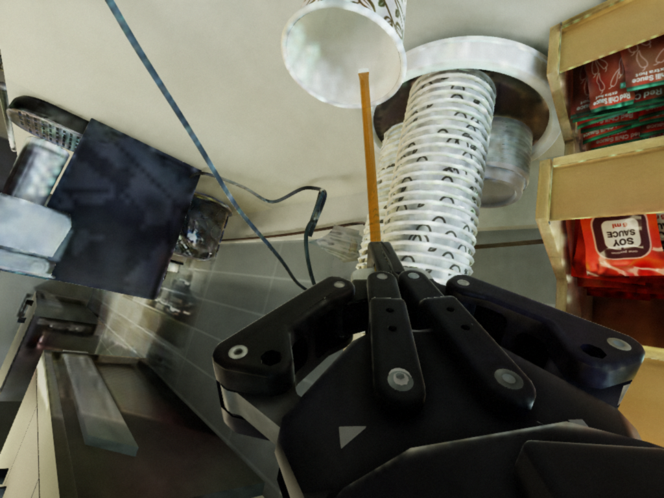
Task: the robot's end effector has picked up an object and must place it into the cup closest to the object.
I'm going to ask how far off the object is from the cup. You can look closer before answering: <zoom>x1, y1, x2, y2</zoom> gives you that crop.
<zoom>220, 0, 490, 270</zoom>
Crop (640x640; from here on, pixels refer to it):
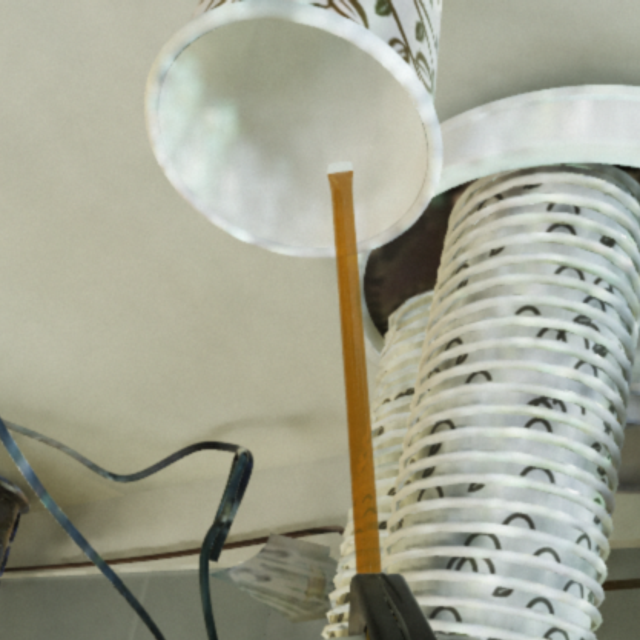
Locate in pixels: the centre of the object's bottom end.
(339, 161)
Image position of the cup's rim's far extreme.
(270, 247)
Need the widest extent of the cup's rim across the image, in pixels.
284
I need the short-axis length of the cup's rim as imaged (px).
220
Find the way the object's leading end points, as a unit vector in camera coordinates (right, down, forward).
[-0.03, -0.96, 0.28]
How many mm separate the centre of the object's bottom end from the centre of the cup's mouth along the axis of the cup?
3.8 mm
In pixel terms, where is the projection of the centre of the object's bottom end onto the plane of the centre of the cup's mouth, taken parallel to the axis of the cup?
(342, 151)
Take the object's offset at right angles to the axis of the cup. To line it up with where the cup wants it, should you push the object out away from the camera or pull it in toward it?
Push out
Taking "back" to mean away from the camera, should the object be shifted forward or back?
back
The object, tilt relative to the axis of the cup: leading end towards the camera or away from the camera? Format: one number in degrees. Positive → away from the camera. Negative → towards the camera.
5
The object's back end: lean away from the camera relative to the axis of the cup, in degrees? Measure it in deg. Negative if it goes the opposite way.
-5
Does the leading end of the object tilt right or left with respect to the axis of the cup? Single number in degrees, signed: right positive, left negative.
-14
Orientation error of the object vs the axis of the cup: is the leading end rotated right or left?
left
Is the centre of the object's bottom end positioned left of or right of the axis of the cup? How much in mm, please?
14.5 mm right
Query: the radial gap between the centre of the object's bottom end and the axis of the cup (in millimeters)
16.6
